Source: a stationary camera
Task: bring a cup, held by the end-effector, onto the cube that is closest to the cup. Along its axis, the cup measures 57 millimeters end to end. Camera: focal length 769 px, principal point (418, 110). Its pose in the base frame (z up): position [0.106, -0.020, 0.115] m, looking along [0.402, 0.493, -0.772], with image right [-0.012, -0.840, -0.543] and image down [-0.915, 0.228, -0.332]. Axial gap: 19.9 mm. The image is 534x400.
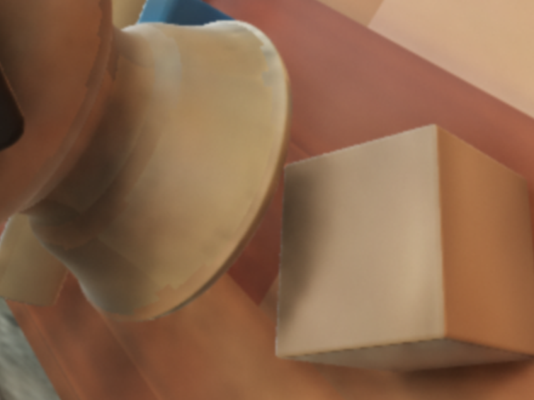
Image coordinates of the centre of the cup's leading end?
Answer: (184, 166)
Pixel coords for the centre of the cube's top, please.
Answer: (354, 240)
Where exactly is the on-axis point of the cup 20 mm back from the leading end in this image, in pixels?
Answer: (45, 107)
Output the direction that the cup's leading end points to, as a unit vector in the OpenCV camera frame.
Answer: [0.58, 0.39, 0.71]
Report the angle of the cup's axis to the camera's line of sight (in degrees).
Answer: 57.4 degrees
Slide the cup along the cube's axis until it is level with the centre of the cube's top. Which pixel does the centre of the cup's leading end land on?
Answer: (285, 202)
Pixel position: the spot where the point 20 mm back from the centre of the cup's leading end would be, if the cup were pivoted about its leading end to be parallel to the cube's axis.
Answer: (47, 117)
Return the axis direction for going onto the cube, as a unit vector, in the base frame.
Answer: [0.00, 0.00, -1.00]
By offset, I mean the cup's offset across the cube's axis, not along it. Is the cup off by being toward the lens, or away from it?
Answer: Away from the lens, 15 mm.
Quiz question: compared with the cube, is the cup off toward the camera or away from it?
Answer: Away from it
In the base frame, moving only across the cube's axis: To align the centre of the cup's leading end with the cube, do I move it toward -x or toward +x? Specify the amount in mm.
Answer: -x, 8 mm
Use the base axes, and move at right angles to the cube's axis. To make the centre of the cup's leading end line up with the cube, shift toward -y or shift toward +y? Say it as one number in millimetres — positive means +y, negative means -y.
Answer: -13
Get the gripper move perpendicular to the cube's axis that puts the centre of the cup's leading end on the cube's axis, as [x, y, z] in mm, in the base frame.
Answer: [-7.8, -13.3, 0.0]
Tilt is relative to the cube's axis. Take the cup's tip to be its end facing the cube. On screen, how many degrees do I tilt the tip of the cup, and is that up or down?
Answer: 2.9°, up
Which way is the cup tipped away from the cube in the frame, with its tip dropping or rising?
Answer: dropping
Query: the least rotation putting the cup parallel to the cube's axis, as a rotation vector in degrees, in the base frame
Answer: [3, -4, 0]
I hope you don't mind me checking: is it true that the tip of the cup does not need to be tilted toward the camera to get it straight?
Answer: Yes
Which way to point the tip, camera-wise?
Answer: Away from the camera.
